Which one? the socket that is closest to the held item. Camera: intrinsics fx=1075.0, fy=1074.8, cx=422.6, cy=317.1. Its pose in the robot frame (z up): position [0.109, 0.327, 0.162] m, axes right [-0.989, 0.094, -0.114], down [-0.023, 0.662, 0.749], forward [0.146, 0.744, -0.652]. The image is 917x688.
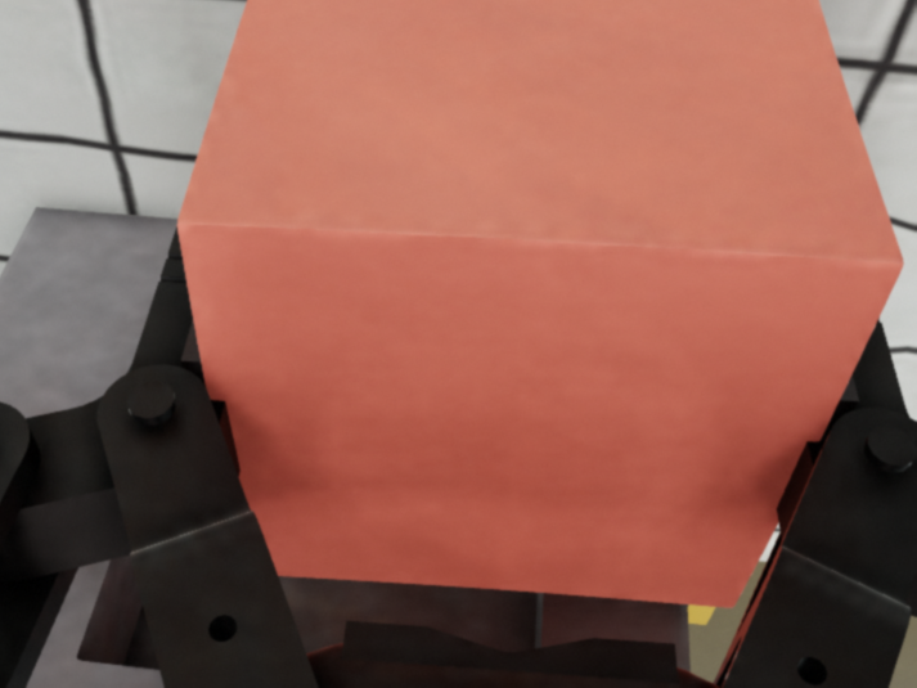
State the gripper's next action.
Turn the held item 3° clockwise, as seen from its tail end. Shift the held item 0.026 m left and 0.003 m to the near side. Then push it straight in.
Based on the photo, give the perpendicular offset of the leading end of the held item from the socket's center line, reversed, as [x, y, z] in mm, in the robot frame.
[25.7, -2.2, 6.5]
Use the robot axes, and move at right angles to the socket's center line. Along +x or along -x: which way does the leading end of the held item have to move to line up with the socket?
+x
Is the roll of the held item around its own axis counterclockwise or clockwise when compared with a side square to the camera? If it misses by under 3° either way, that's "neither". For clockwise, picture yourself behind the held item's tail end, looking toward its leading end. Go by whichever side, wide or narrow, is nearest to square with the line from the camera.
neither
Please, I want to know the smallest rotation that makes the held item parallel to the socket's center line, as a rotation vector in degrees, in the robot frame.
[-1, 0, 1]
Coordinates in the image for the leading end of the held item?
(497, 398)
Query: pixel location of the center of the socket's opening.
(343, 484)
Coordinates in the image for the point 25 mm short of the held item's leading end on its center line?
(507, 292)
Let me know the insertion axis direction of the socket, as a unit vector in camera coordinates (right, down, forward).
[0.01, 0.66, 0.75]
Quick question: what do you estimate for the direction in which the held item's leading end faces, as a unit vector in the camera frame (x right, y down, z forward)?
[0.00, 0.67, 0.74]
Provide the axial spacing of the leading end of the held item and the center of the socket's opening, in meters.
0.020
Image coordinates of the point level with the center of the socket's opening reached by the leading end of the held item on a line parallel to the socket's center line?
(492, 467)
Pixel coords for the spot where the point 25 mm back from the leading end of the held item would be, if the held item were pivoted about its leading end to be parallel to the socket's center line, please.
(504, 294)
